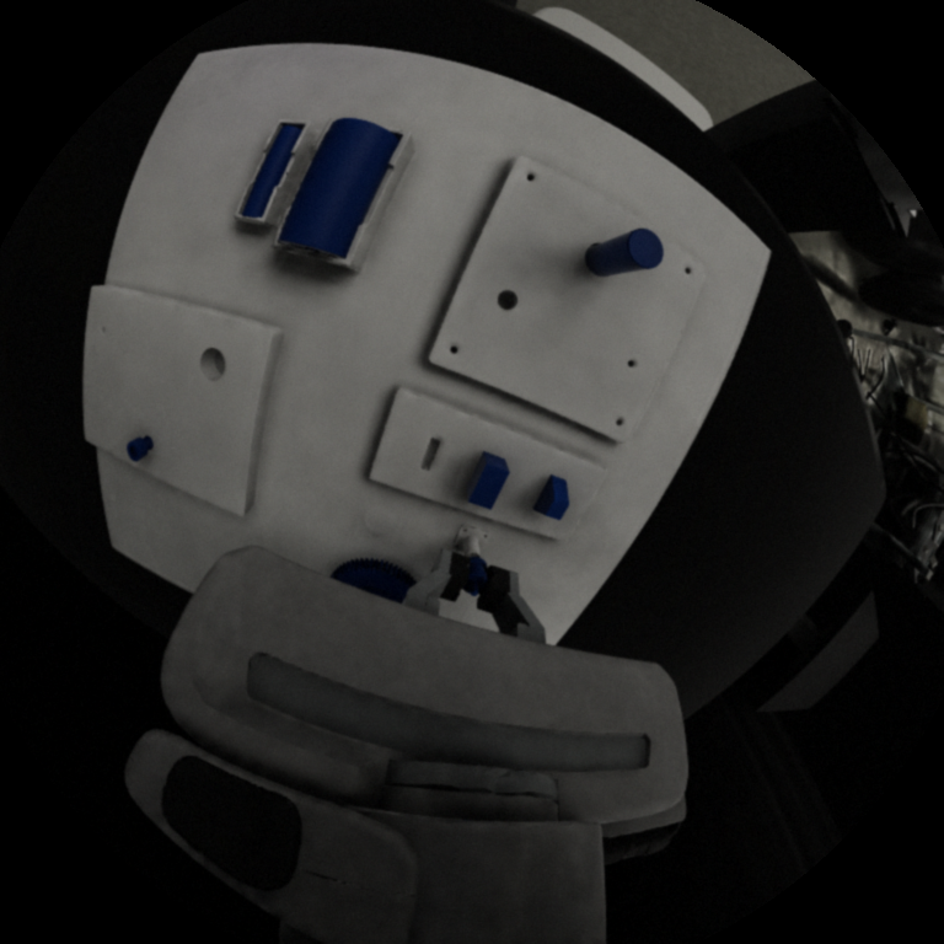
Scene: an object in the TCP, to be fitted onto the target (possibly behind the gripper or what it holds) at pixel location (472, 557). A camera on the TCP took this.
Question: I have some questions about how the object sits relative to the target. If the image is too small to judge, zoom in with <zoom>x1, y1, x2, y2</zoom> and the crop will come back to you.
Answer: <zoom>430, 510, 560, 640</zoom>
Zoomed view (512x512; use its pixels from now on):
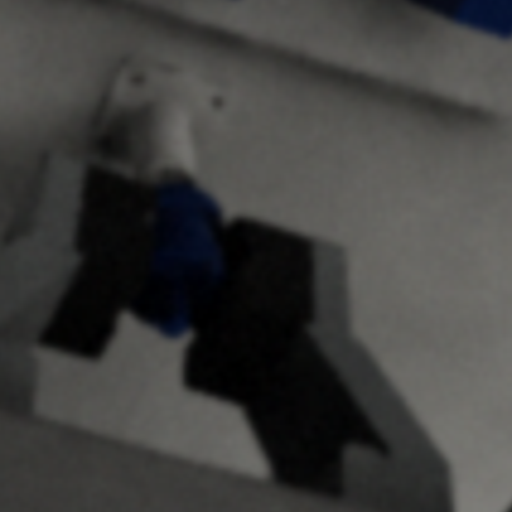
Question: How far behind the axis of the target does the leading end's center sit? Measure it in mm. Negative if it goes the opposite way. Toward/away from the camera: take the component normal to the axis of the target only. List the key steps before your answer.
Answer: Leading end at (171, 223), target at (165, 185)
Gap along the axis ≈ 10.8 mm
Pushed straight on, it lands at (166, 173)
Its miss has a component of 11.8 px toward the viewer
Scale that way ≈ 5.72 px/mm
Offset = 11.8 / 5.72 = 2.1 mm
So: -2.1
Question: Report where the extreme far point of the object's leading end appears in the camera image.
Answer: (175, 264)
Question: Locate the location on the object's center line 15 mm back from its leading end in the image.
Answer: (173, 294)
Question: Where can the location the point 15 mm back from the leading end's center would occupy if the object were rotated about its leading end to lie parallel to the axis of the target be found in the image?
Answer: (179, 300)
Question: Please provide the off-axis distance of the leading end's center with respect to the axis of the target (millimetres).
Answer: 2.1
